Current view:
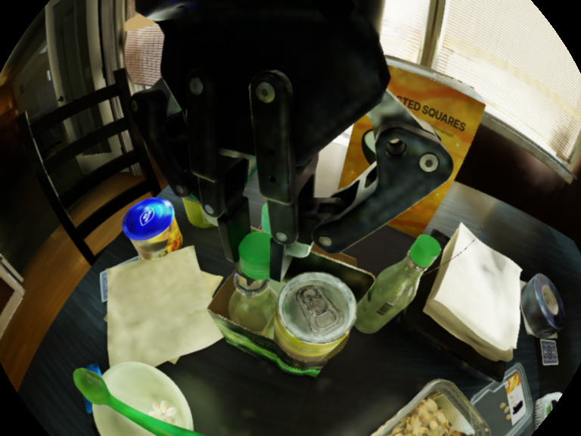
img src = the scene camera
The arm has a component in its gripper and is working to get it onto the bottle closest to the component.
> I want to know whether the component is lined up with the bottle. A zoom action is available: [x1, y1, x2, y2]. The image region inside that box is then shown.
[210, 220, 310, 320]
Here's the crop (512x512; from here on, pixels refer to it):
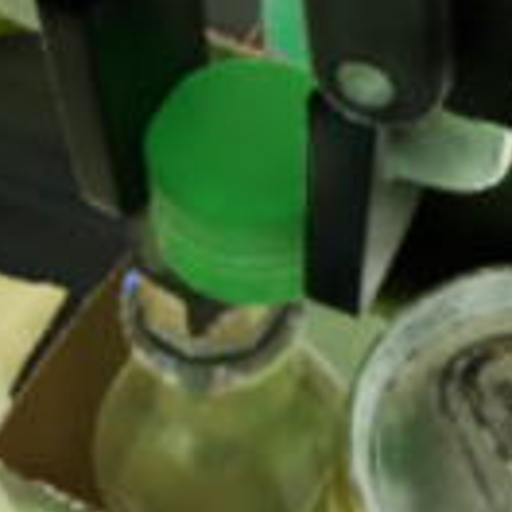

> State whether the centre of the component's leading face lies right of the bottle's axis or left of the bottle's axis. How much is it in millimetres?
6.9 mm right

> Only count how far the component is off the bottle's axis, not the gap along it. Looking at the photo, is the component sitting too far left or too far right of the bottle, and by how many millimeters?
Too far right, 6.9 mm

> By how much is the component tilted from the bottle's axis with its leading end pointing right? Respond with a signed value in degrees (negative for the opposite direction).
0
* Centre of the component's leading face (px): (258, 225)
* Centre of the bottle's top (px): (204, 235)
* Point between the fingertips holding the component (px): (252, 203)
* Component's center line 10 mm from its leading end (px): (256, 177)
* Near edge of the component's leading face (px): (266, 312)
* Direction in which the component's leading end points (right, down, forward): [-0.08, 0.73, 0.68]
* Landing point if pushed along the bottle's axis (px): (258, 238)
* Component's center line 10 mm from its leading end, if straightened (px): (256, 177)
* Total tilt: 0°
